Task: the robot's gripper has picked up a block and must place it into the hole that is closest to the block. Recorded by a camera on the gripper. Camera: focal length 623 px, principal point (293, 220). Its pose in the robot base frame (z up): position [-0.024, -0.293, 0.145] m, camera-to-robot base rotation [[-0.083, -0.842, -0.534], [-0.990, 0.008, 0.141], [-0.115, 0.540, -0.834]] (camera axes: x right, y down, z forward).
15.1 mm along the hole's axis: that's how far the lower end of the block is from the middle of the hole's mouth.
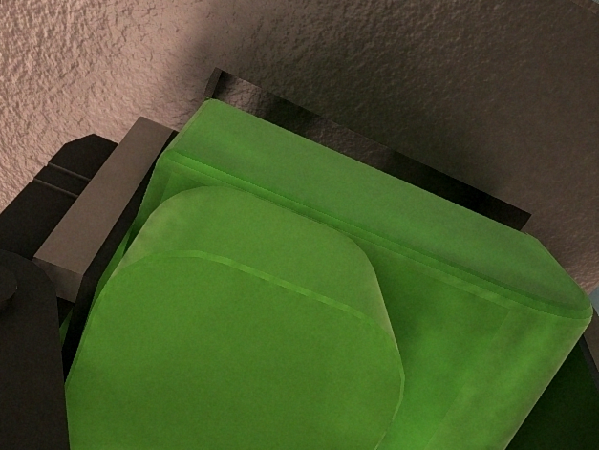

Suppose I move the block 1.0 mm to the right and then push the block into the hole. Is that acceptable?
No. That move goes the wrong way. Tilt the block's rear end 5 degrees to the left and 14 degrees further from the camera, pivoting on its leading end. Move the block 1.0 mm to the left. Then guide it straight in.
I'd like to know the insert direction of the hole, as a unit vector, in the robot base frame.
[0.00, 0.00, -1.00]
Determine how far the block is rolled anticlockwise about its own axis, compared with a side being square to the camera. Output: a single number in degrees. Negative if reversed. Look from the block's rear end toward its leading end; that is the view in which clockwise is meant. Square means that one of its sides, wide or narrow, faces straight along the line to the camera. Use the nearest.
-26
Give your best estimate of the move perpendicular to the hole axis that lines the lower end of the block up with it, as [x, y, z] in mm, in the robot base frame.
[-0.2, 1.0, 0.0]
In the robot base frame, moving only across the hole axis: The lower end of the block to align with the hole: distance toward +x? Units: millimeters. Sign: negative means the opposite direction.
-0.2
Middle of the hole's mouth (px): (305, 268)
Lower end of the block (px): (303, 316)
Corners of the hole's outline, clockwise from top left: (214, 66), (533, 214), (370, 413), (119, 312)
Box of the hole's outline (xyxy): [119, 66, 533, 413]
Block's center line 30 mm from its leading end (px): (306, 418)
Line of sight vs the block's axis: 29 degrees
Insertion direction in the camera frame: [0.11, -0.54, 0.83]
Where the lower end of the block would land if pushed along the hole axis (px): (310, 268)
